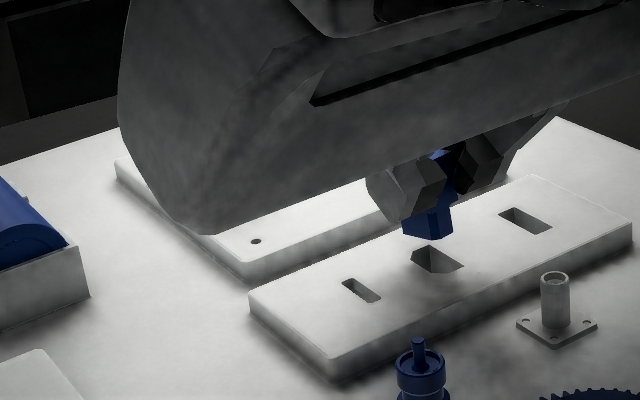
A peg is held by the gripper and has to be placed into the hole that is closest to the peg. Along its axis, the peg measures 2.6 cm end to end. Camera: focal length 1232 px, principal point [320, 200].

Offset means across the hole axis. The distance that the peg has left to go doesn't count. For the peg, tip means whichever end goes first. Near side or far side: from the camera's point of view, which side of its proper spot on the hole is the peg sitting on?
Far side
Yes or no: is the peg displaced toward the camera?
No
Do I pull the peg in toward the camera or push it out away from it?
Pull it in toward the camera, 1.4 mm.
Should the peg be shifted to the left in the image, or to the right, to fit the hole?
It should be shifted to the right.
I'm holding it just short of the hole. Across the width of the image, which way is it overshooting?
To the left.
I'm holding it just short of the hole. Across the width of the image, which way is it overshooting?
To the left.
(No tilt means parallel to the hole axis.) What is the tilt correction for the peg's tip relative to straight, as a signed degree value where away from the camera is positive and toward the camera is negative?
+7°
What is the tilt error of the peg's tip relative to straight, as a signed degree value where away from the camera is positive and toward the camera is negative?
-7°
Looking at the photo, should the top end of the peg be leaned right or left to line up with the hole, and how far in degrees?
Right, 4°
